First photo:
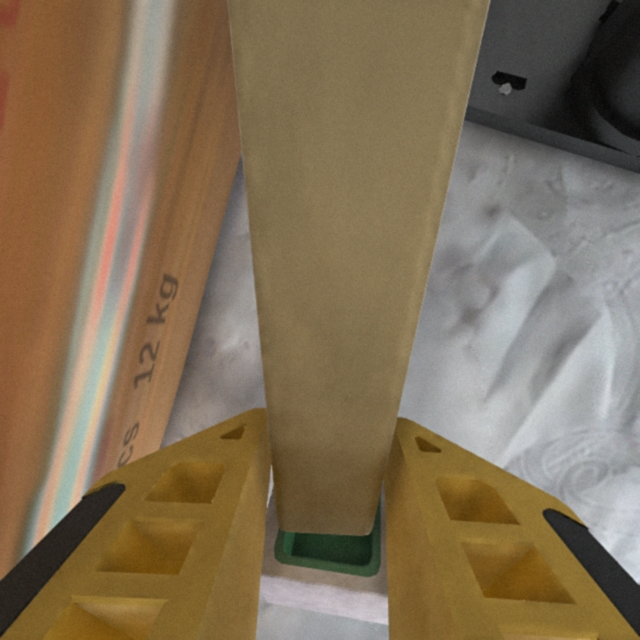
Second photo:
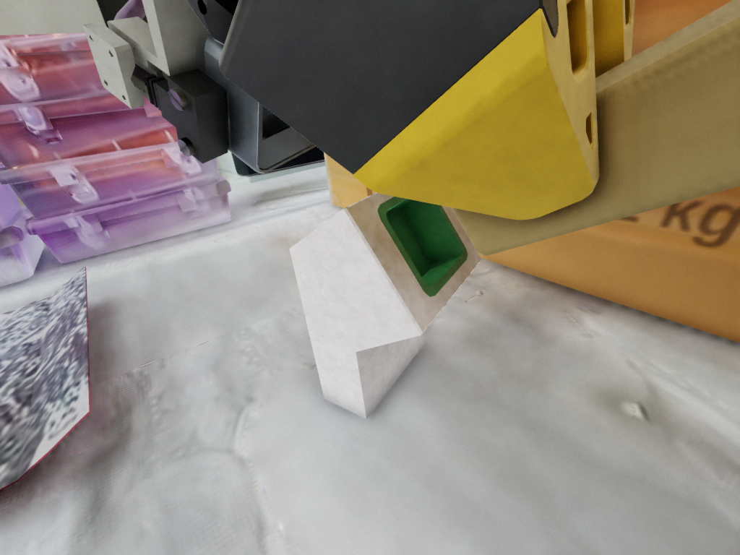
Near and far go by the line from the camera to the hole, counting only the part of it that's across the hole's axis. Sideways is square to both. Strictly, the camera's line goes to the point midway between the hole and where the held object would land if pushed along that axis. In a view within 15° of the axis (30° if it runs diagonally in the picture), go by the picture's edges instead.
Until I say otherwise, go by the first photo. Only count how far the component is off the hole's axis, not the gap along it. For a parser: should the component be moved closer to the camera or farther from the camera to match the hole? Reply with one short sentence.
It should be moved farther from the camera.
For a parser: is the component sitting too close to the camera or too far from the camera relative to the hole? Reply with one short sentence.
It is too close to the camera.
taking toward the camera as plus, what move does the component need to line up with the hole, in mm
-2.3 mm
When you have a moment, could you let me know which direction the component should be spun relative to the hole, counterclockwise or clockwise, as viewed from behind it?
Clockwise
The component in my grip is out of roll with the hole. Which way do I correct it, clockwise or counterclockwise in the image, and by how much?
Clockwise, by 7°.
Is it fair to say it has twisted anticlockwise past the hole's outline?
Yes
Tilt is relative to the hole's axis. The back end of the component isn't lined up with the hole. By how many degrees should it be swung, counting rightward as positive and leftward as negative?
-8°
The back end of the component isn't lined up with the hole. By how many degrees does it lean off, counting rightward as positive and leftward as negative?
+8°
